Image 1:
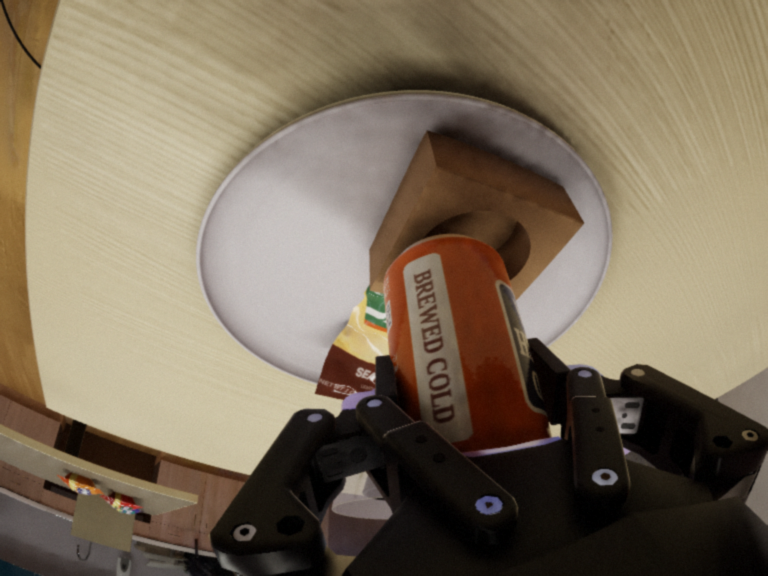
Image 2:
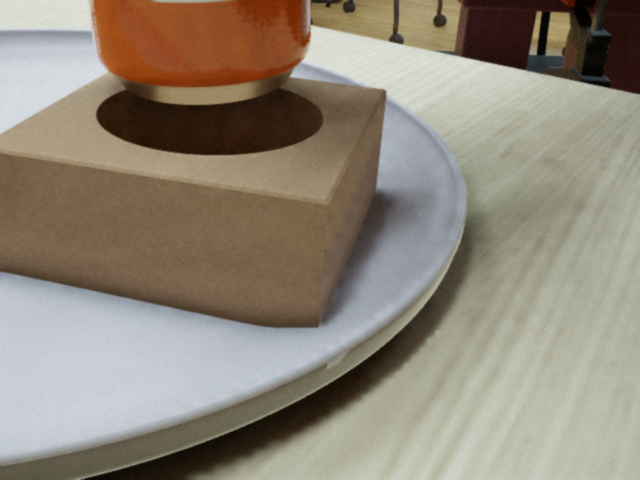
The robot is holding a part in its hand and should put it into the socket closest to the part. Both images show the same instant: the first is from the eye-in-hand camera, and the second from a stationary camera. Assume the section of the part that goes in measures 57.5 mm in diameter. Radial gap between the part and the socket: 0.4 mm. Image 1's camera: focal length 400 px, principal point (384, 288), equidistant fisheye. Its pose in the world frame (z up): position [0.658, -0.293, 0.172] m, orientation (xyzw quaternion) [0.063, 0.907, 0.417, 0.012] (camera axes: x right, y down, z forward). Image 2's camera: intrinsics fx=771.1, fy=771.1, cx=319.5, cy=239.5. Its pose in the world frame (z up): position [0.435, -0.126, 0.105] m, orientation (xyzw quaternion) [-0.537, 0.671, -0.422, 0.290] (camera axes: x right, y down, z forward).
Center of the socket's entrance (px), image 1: (473, 257)
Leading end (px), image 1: (441, 266)
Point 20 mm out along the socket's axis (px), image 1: (481, 288)
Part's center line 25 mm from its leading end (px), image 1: (450, 310)
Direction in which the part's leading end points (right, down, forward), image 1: [-0.07, -0.80, 0.60]
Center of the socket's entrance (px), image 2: (212, 112)
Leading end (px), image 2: (206, 75)
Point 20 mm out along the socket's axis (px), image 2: (211, 35)
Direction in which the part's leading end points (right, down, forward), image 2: [-0.01, 0.85, 0.52]
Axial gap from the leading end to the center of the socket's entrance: 4.8 mm
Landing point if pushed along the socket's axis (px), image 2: (206, 92)
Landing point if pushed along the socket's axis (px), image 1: (440, 259)

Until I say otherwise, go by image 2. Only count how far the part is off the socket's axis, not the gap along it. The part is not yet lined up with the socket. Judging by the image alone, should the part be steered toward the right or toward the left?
Toward the right

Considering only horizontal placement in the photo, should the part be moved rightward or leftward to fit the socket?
It should be moved rightward.

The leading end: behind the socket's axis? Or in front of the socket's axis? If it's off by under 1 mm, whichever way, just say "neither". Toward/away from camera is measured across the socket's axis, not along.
Behind

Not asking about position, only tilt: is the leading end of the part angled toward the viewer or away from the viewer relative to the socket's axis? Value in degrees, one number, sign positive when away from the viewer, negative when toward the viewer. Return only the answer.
2

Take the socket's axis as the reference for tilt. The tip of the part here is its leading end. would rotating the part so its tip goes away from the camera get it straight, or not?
no

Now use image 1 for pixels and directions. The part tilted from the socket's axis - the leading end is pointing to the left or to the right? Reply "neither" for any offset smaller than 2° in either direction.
neither

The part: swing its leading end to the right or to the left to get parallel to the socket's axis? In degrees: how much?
1° right

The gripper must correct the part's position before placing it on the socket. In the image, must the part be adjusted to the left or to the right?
To the right

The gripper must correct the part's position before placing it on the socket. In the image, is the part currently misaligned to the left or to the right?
To the left
